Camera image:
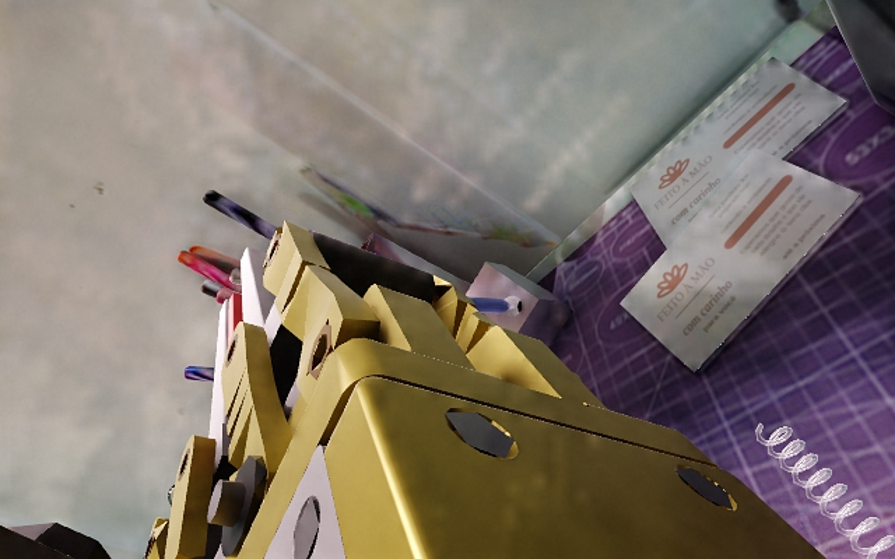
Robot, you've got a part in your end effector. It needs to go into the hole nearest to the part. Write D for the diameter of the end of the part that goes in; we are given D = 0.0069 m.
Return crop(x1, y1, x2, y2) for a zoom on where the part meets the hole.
crop(460, 240, 600, 380)
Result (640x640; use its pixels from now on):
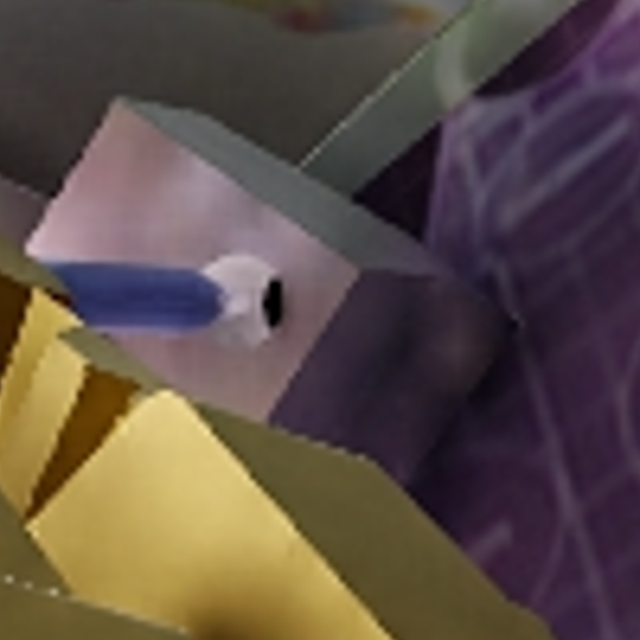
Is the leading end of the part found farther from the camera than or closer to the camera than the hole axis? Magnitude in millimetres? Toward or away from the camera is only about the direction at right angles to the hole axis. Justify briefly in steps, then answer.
Leading end at (245, 303), hole at (238, 301)
Gap along the axis ≈ 2.1 mm
Pushed straight in, it lands at (252, 303)
Its miss has a component of 13.7 px closer to the camera
Scale that way ≈ 8.67 px/mm
Offset = 13.7 / 8.67 = 1.6 mm
So: 1.6 mm closer
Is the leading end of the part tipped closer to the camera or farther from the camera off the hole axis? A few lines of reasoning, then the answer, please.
If it were straight, the part would be seen about 21° from end-on
It's seen about 26° from end-on
Its tail end leans 26 - 21 = 5° farther from the camera, so its leading end points closer to the camera
So: closer
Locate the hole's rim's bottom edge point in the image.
(237, 350)
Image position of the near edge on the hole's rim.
(284, 303)
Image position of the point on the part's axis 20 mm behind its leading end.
(159, 299)
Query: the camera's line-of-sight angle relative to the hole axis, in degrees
21
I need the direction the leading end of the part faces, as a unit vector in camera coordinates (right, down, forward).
[0.53, 0.06, 0.85]
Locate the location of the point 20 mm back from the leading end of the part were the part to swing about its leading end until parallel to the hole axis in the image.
(175, 301)
